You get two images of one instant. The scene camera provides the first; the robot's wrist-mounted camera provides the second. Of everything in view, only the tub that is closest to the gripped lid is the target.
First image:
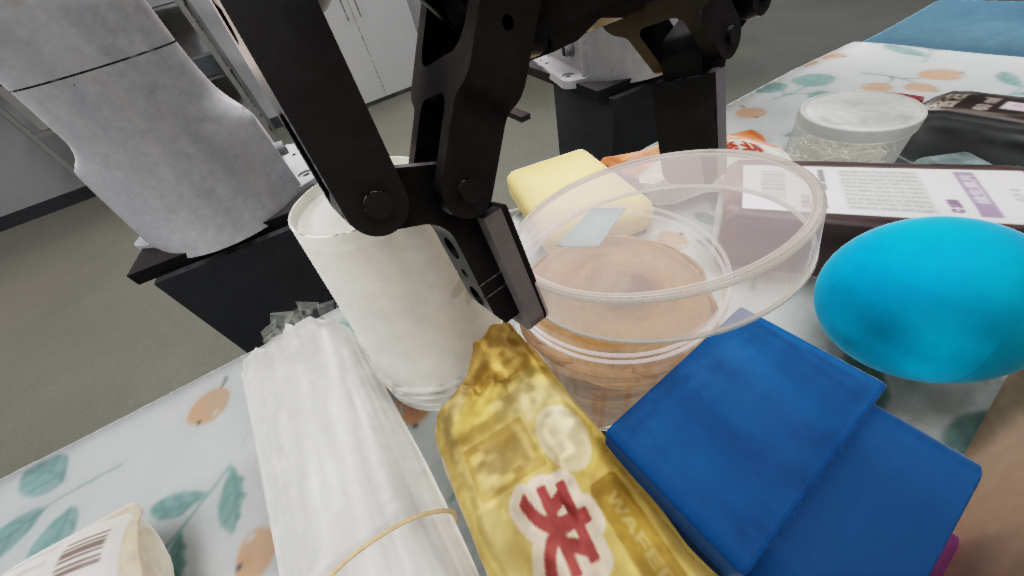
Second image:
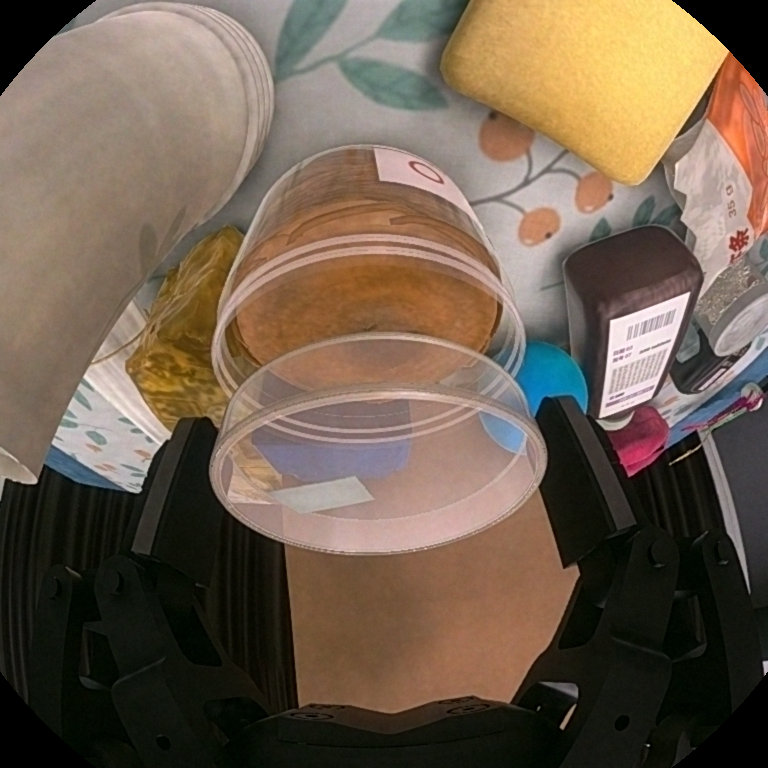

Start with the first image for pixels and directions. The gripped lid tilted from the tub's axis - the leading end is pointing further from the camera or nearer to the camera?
nearer

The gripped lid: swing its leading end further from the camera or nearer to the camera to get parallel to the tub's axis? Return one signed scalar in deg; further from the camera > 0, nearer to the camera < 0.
7.8

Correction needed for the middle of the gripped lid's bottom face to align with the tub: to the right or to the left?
left

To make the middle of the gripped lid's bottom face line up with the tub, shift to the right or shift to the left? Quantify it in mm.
left, 11.4 mm

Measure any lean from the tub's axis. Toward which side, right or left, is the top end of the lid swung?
left

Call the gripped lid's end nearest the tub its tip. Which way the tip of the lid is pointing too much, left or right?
It points too much to the right.

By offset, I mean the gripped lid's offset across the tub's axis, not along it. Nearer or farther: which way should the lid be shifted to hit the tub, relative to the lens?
Farther

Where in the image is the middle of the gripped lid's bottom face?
(647, 247)

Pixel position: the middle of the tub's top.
(611, 264)

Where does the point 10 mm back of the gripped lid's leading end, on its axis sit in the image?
(643, 220)

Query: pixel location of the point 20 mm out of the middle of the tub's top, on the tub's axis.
(612, 221)

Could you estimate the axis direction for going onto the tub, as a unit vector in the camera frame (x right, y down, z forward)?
[0.19, 0.67, 0.72]

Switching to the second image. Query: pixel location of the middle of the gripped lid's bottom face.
(378, 460)

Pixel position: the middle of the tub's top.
(370, 383)

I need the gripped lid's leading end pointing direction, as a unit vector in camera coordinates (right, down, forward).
[-0.06, -0.69, 0.72]

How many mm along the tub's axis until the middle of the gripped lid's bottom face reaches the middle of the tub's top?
15.9 mm

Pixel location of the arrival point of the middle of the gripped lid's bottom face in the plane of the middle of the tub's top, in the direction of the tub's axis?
(374, 408)

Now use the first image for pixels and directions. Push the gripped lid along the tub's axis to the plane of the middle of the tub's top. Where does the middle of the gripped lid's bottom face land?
(642, 281)
